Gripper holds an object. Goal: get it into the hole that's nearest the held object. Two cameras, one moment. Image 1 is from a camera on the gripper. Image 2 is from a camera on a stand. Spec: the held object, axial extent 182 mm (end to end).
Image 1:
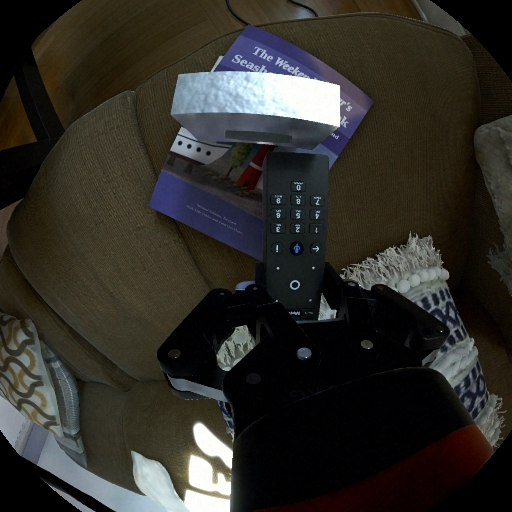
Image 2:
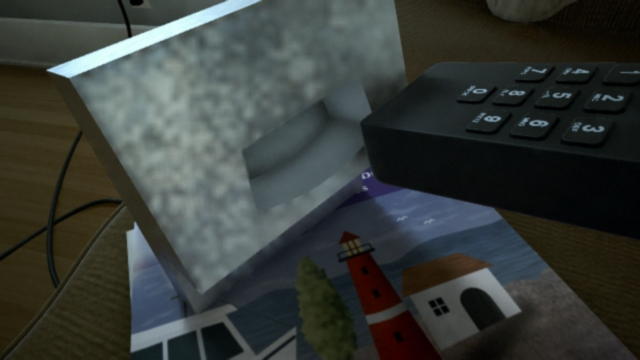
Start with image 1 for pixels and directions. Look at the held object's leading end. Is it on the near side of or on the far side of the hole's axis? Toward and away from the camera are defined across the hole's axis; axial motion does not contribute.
Far side

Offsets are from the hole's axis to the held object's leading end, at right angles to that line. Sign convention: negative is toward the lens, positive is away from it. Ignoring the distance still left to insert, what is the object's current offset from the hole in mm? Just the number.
7.2
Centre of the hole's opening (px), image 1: [258, 136]
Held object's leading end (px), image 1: [295, 154]
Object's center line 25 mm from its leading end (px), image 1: [295, 188]
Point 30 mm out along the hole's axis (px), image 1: [254, 178]
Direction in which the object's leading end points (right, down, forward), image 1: [0.00, -0.97, -0.24]
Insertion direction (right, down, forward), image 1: [0.09, -0.96, -0.26]
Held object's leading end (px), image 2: [404, 122]
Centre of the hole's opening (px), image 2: [316, 145]
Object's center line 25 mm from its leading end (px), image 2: [482, 130]
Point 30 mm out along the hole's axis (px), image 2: [397, 169]
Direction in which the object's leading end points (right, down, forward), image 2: [-0.70, -0.19, 0.69]
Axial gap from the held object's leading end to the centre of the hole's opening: 0.89 cm
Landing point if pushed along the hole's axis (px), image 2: [382, 118]
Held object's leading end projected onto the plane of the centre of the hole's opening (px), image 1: [296, 143]
